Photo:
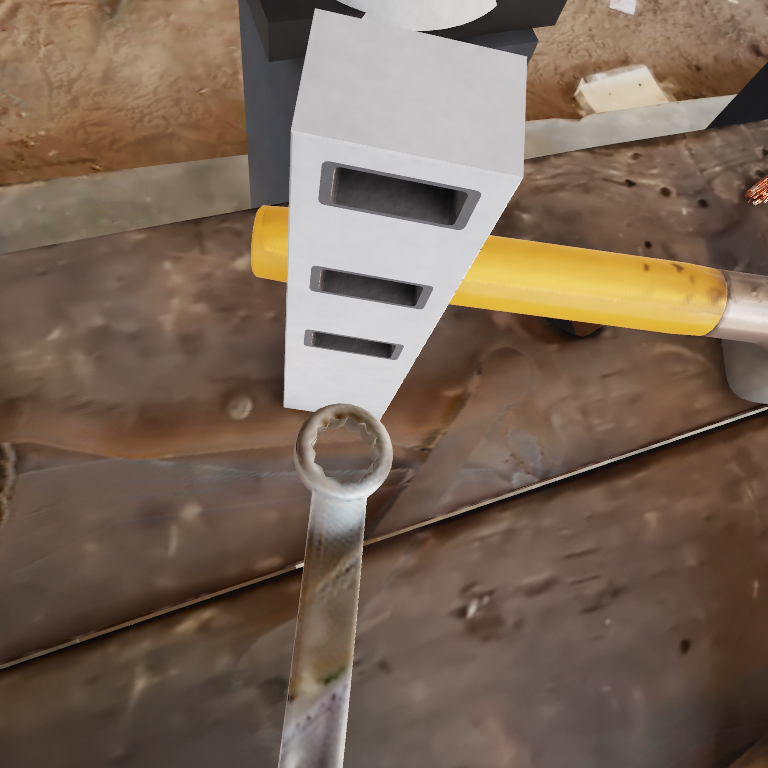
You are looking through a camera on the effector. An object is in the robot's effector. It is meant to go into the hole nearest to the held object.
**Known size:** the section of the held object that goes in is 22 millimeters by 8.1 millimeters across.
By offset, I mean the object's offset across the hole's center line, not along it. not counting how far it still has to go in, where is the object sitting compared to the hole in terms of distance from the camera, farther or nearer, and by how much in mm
farther, 6 mm

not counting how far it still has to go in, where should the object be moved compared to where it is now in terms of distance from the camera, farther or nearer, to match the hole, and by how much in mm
nearer, 6 mm

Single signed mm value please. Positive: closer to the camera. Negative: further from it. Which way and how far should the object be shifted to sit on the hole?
6

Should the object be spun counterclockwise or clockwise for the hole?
Counterclockwise

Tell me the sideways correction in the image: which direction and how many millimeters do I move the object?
Right, 2 mm

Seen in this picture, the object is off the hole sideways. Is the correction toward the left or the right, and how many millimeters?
Toward the right, 2 mm

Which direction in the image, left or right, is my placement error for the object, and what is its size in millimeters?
Left, 2 mm

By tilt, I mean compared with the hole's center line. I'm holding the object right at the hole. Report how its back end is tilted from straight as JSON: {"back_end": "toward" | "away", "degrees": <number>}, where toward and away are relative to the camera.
{"back_end": "toward", "degrees": 3}

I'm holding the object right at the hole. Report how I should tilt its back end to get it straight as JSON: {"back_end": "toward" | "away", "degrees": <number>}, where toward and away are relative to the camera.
{"back_end": "away", "degrees": 3}

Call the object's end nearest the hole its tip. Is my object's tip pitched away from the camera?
Yes.
